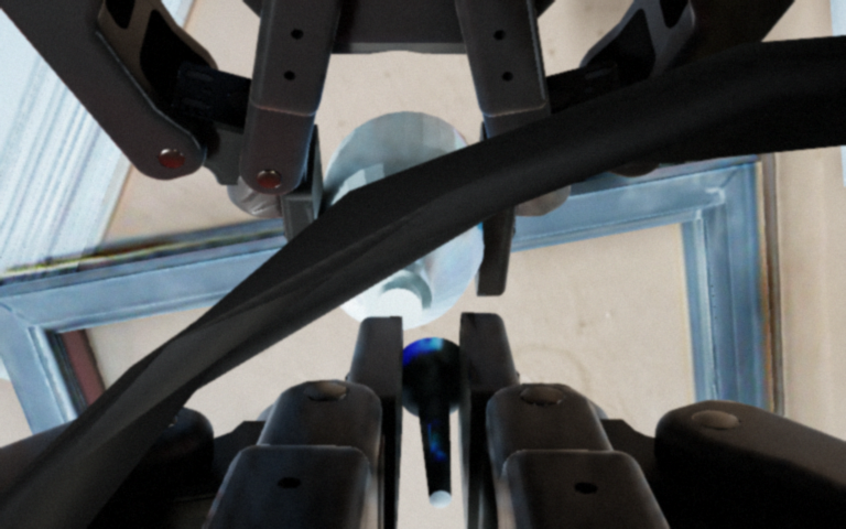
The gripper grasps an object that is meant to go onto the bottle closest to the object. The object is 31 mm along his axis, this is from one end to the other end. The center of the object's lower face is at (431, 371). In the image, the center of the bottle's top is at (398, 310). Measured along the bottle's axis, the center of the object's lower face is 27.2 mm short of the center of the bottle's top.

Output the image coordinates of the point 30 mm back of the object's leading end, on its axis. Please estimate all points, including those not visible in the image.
(441, 496)
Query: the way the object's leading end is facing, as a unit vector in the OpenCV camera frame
[-0.04, -0.47, 0.88]
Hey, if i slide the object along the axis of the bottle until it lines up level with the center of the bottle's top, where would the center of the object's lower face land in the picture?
(426, 300)
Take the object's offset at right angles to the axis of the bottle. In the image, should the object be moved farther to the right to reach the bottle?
No
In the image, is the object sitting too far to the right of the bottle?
Yes
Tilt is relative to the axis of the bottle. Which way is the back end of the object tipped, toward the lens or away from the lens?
Away from the lens
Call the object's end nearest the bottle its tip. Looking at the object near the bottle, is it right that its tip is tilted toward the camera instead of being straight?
Yes
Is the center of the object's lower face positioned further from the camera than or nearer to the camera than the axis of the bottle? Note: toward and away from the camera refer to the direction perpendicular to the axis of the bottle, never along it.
Nearer
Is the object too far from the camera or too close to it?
Too close to the camera, by 1.9 mm.
